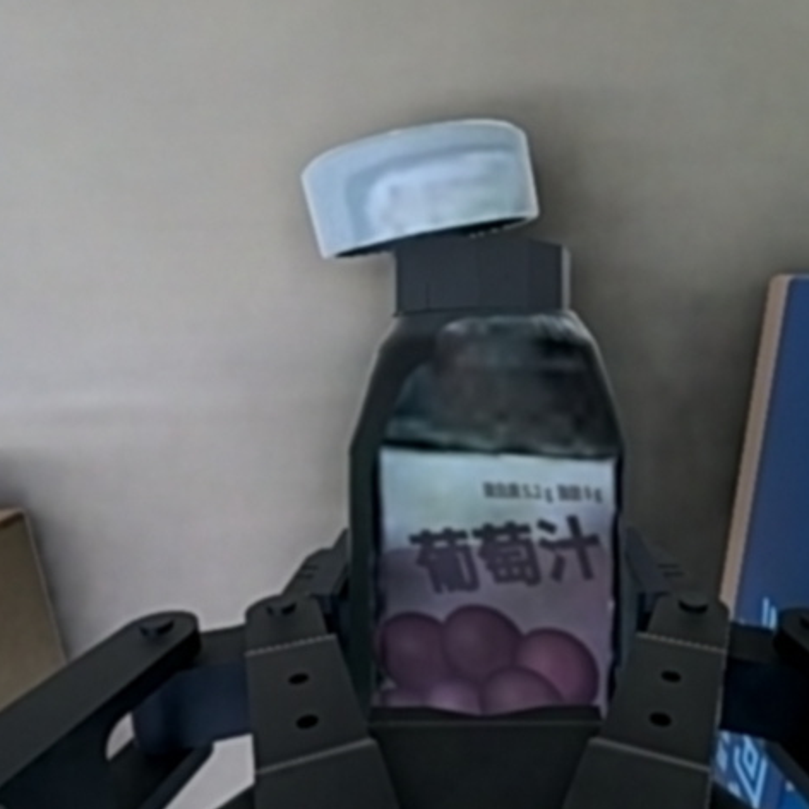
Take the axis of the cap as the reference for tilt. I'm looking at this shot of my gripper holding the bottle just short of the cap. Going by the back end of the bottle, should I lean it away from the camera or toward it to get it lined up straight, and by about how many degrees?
Away from the camera, 8°
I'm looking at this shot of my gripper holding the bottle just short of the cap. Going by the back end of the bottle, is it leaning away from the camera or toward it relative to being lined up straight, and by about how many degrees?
Toward the camera, 8°
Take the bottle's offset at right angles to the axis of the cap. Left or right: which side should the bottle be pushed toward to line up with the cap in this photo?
left
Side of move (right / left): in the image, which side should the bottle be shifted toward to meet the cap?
Left
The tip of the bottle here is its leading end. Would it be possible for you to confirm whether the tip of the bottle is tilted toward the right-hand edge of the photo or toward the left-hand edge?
It is tilted toward the right-hand edge.
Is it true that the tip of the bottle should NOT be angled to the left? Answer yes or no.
no
